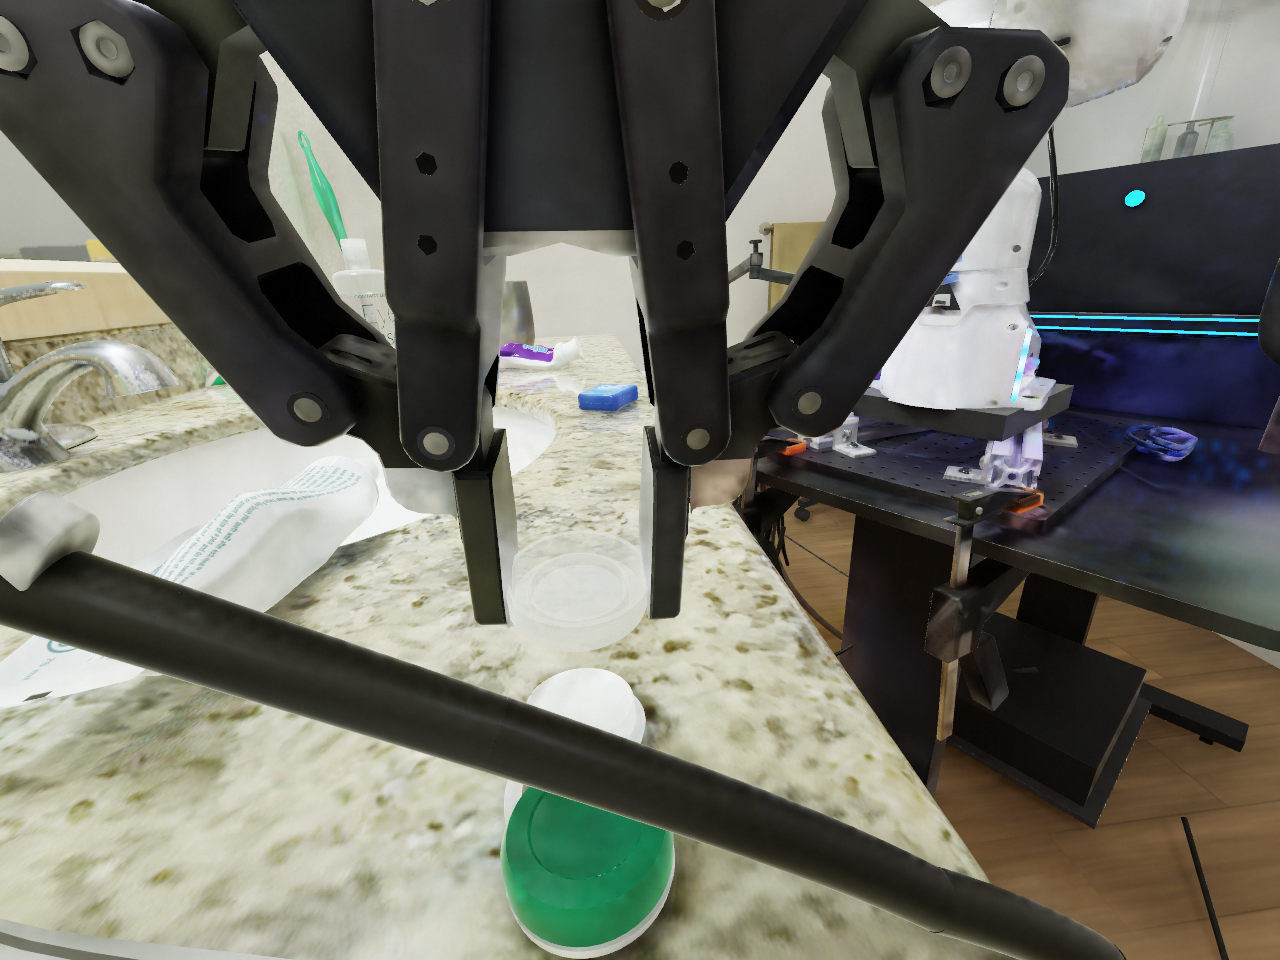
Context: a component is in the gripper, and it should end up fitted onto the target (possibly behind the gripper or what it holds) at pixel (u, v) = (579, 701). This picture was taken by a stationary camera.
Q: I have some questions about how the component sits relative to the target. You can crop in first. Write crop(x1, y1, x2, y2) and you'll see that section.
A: crop(390, 510, 720, 840)
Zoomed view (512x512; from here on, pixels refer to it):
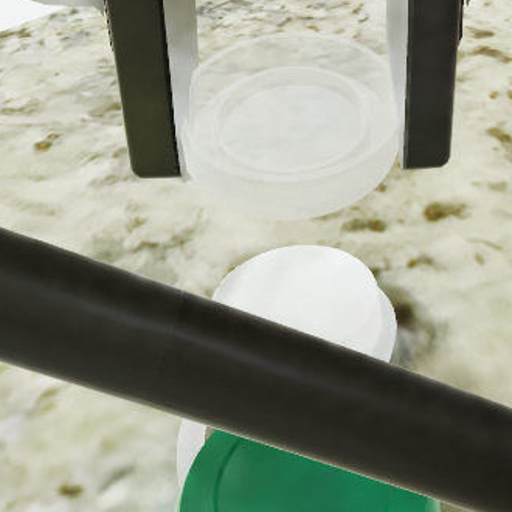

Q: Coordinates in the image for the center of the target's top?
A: (294, 296)

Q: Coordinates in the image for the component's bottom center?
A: (292, 136)

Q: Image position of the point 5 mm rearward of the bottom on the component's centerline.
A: (292, 109)

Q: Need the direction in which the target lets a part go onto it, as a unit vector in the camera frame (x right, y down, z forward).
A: [0.04, 0.93, 0.35]

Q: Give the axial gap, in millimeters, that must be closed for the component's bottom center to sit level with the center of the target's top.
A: 31.2 mm

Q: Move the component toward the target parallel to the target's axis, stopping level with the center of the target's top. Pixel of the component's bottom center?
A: (309, 305)

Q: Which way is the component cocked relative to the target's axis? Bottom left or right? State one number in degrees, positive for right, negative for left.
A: -3

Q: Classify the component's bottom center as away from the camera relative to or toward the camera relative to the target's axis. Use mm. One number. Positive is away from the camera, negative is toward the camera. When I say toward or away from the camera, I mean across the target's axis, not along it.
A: -2.4

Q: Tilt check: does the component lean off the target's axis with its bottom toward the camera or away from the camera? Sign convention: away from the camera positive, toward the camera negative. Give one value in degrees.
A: 10

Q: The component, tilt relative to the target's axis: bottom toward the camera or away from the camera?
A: Away
